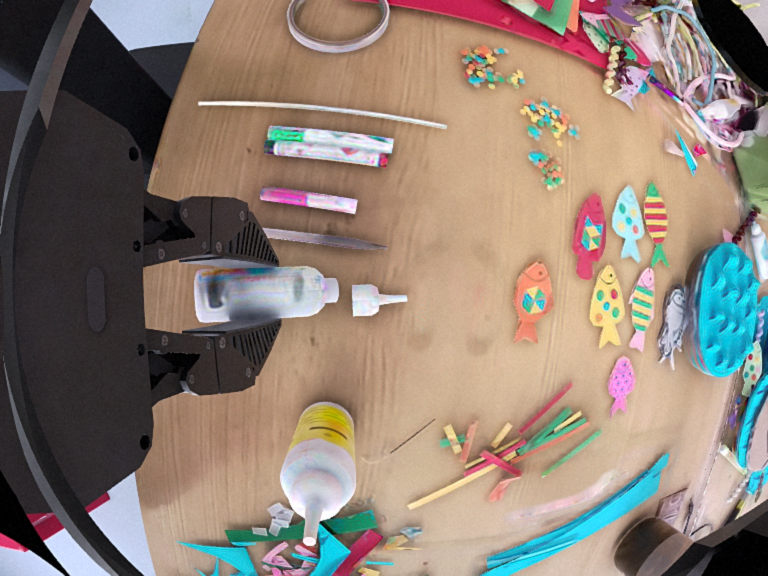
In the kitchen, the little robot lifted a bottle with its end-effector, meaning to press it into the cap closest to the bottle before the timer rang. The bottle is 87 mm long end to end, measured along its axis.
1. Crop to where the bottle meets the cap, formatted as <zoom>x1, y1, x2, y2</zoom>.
<zoom>220, 220, 360, 360</zoom>
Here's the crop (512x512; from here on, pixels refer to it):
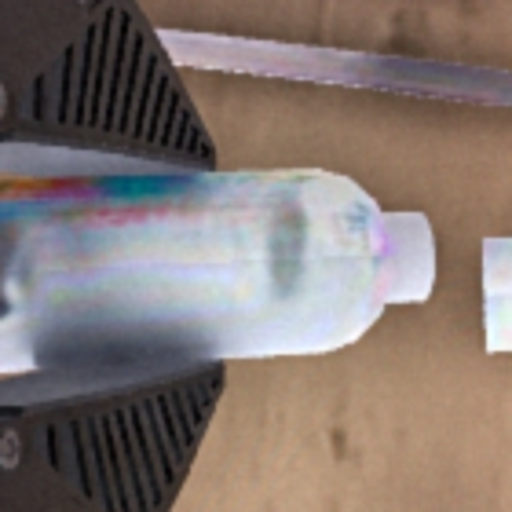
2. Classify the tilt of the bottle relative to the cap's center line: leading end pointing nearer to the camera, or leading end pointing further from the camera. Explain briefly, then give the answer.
If it were straight, the bottle would be seen about 92° from end-on
It's seen about 72° from end-on
Its back end leans 92 - 72 = 20° nearer to the camera, so its leading end points further from the camera
=> further
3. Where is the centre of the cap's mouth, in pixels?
(484, 295)
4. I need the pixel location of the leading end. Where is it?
(420, 256)
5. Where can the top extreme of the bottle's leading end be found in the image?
(418, 211)
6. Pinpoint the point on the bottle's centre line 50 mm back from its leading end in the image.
(133, 269)
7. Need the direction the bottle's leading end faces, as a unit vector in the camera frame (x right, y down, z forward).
[0.90, -0.04, 0.44]
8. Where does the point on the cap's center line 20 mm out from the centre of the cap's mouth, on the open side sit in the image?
(370, 299)
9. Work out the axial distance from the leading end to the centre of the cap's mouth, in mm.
11.0 mm
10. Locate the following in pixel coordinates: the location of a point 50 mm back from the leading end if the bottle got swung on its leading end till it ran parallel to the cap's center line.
(141, 267)
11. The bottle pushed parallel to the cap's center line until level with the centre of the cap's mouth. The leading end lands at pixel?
(482, 253)
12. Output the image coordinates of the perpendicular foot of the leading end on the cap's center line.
(421, 297)
